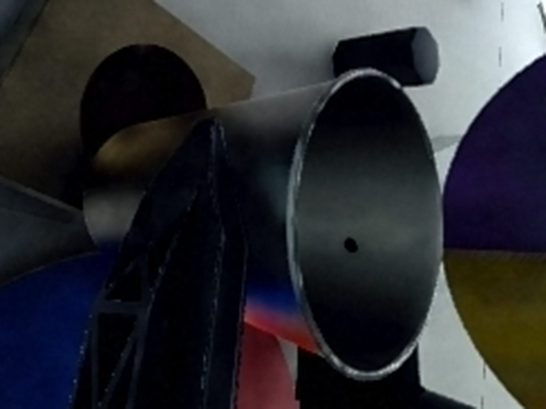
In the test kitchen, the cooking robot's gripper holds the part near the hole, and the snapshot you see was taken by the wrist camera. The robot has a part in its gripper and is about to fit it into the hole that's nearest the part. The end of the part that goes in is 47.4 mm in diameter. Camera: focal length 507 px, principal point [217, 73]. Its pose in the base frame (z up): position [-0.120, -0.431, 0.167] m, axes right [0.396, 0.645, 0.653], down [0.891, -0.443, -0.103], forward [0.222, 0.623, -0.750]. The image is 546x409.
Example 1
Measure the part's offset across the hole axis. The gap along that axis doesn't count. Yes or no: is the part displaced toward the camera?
Yes

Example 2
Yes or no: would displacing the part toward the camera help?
No

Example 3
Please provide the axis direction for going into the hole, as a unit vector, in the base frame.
[0.00, 0.00, -1.00]

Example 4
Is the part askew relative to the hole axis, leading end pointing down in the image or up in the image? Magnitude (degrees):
down, 1 deg

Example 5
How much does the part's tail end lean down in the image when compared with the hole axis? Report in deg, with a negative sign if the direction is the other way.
-1

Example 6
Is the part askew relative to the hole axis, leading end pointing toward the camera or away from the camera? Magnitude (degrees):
toward, 4 deg

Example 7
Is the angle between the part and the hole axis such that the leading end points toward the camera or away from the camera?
toward

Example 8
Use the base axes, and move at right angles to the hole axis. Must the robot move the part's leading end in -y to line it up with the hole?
no

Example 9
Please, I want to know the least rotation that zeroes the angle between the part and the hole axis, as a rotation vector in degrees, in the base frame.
[4, -1, 0]
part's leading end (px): [143, 193]
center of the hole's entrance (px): [150, 118]
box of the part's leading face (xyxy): [81, 123, 195, 267]
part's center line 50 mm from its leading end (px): [262, 204]
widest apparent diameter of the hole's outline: 152 px
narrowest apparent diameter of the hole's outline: 128 px
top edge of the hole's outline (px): [154, 44]
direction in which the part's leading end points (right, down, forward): [-0.70, 0.11, 0.71]
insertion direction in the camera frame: [-0.65, 0.10, 0.75]
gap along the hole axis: 3 mm
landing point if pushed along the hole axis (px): [138, 192]
